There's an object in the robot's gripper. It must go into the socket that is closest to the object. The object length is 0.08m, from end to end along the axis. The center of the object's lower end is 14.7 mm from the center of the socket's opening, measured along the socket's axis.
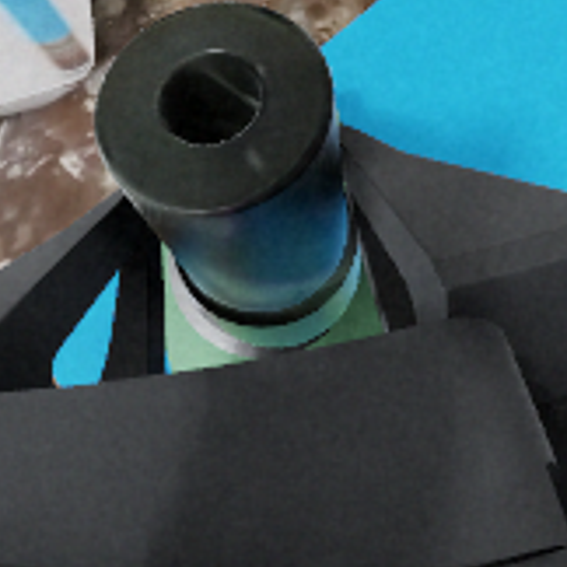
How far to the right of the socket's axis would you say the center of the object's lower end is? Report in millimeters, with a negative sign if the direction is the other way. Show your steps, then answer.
Leading end at (276, 264), socket at (261, 260)
Gap along the axis ≈ 14.7 mm
Pushed straight in, it lands at (280, 272)
Its miss has a component of 19.1 px to the right
Scale that way ≈ 3.55 px/mm
Offset = 19.1 / 3.55 = 5.4 mm
Answer: 5.4
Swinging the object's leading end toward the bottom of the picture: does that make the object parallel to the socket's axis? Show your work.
Leading end at (276, 264)
50 mm back along its center line: (243, 181)
If it were straight, that would be at (253, 225)
The difference has a component of 45.4 px toward the top of the picture
At about 5.15 px/mm, that's 45.4 / 5.15 = 8.8 mm
Its top leans asin(8.8 / 50) = 10° that way, so its leading end points toward the bottom of the picture
Answer: no
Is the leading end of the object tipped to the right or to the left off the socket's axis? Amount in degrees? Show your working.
Leading end at (276, 264)
50 mm back along its center line: (243, 181)
If it were straight, that would be at (253, 225)
The difference has a component of 11.0 px to the left
At about 5.27 px/mm, that's 11.0 / 5.27 = 2.1 mm
Its top leans asin(2.1 / 50) = 2° that way, so its leading end points to the right
Answer: right, 2 degrees
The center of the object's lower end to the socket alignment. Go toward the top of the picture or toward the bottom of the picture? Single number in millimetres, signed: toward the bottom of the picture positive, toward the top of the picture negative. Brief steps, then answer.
Leading end at (276, 264), socket at (261, 260)
Gap along the axis ≈ 14.7 mm
Pushed straight in, it lands at (280, 272)
Its miss has a component of 11.9 px toward the bottom of the picture
Scale that way ≈ 3.5 px/mm
Offset = 11.9 / 3.5 = 3.4 mm
Answer: -3.4
